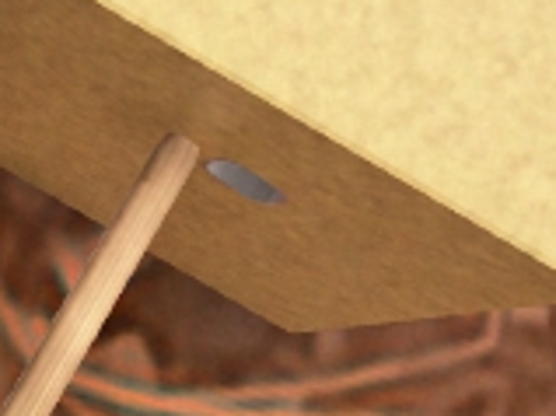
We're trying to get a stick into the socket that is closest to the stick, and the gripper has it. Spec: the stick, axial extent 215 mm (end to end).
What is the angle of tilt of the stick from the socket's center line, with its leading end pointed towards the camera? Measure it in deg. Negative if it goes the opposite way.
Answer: -4
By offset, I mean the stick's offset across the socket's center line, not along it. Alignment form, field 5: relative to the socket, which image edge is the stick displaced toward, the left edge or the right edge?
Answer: Left edge
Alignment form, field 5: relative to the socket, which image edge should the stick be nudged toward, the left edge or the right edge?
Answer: Right edge
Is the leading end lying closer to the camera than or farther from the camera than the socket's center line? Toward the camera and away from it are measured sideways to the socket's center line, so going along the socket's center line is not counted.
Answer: closer
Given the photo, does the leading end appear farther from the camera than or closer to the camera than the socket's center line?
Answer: closer
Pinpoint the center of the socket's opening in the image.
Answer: [244, 182]
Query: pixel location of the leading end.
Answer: [182, 142]
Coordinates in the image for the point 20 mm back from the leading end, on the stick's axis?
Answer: [99, 284]
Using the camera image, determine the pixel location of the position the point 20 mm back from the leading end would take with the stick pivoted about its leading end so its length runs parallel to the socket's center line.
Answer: [99, 287]
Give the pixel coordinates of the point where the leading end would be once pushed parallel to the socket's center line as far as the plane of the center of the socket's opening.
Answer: [186, 135]
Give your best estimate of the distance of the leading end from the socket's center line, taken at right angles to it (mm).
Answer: 10.7
